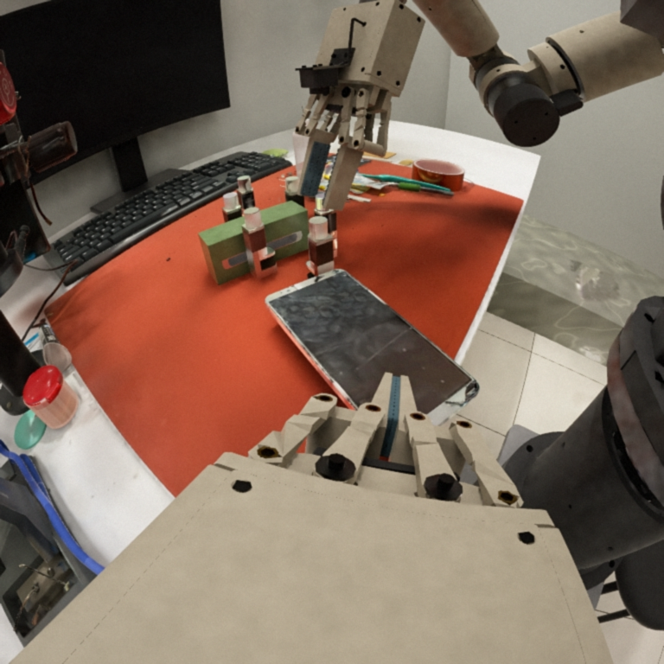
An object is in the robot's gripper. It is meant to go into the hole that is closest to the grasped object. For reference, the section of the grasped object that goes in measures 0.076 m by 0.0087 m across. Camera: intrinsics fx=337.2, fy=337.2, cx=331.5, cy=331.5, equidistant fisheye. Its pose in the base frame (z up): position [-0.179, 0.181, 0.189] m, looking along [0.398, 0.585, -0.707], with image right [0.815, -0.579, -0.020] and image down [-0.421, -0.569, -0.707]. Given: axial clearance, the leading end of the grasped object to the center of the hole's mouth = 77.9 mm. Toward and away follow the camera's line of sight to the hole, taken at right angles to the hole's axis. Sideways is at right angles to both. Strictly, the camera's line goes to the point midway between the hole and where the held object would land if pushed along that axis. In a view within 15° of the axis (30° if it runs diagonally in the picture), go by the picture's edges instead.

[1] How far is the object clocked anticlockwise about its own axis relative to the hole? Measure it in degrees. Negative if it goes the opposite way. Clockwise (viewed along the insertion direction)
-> -2
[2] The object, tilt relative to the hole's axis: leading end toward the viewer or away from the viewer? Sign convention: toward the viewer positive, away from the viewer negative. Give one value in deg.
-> -1
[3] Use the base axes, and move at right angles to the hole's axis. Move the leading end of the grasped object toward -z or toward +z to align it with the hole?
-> -z
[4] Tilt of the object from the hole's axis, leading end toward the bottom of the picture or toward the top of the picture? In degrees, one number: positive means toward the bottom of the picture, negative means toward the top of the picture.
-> -1
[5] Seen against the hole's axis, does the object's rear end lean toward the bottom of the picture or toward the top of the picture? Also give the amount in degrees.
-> 1 degree down
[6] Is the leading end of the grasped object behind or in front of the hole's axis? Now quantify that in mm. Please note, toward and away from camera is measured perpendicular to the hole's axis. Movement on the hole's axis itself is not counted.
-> 3.1 mm in front
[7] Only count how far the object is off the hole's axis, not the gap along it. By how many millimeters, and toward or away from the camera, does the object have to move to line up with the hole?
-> 3.1 mm away from the camera.
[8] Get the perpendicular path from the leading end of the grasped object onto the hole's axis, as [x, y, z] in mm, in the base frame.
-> [1.5, 0.0, -2.7]
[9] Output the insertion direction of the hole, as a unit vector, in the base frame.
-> [0.00, 1.00, 0.00]
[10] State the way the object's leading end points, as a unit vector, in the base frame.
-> [0.03, 1.00, 0.00]
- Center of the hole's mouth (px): (264, 249)
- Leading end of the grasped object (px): (303, 284)
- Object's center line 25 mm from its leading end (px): (319, 300)
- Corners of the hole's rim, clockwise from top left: (227, 259), (296, 232), (297, 240), (229, 267)
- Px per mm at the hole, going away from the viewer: 0.8
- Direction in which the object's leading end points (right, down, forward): [-0.56, -0.58, 0.59]
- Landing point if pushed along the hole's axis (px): (262, 247)
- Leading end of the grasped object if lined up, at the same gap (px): (305, 286)
